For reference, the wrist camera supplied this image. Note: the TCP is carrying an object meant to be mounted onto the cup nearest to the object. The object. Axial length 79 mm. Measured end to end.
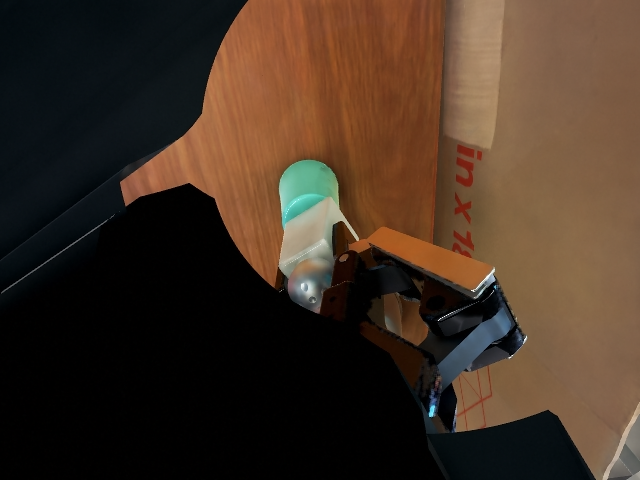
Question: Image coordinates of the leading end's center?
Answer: (322, 230)
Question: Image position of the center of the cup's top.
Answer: (311, 222)
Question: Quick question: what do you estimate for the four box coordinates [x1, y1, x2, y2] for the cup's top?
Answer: [282, 195, 340, 247]
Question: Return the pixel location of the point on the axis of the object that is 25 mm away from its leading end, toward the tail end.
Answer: (320, 247)
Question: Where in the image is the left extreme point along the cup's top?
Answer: (282, 225)
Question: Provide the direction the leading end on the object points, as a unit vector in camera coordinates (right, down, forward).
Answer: [0.06, -0.41, 0.91]
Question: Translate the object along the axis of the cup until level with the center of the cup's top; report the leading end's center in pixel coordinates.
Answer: (321, 227)
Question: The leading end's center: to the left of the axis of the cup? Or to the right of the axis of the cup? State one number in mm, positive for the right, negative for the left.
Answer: 6.4
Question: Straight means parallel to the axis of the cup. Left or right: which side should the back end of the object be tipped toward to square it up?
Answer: Right
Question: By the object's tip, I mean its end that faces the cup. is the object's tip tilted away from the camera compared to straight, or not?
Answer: yes
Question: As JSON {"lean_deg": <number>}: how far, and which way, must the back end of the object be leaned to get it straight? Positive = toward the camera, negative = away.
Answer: {"lean_deg": -3}
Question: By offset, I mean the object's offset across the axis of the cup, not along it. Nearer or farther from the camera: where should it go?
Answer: nearer
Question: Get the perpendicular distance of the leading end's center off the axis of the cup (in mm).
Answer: 7.9 mm
